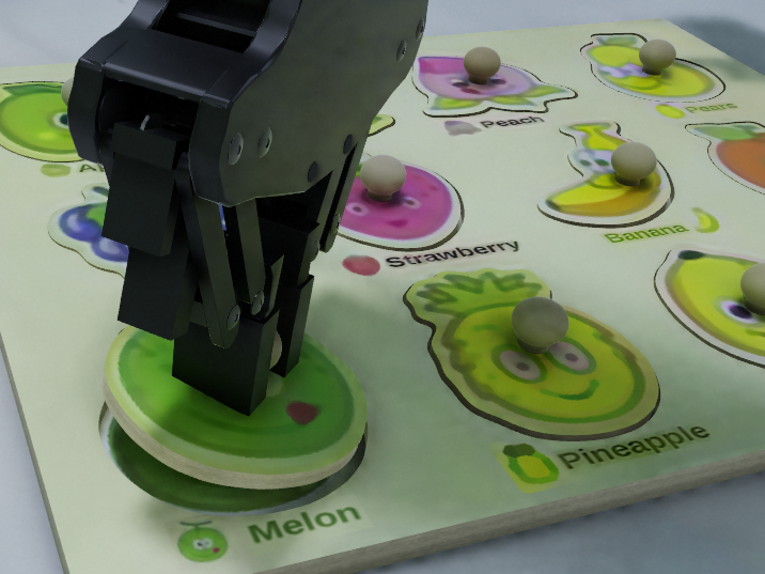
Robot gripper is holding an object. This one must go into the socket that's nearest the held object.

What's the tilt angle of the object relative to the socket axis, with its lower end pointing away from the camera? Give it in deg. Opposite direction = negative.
-1
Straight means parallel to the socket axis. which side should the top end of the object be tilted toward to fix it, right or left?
left
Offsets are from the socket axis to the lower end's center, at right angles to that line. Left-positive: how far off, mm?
0.7 mm
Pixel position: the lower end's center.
(222, 376)
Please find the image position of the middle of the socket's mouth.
(223, 401)
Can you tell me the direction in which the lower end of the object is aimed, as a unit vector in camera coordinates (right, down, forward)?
[-0.25, 0.78, 0.58]
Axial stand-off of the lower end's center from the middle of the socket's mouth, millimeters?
6.6 mm
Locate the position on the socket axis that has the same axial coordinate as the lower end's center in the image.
(225, 377)
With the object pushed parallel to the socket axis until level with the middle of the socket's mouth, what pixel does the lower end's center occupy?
(220, 400)
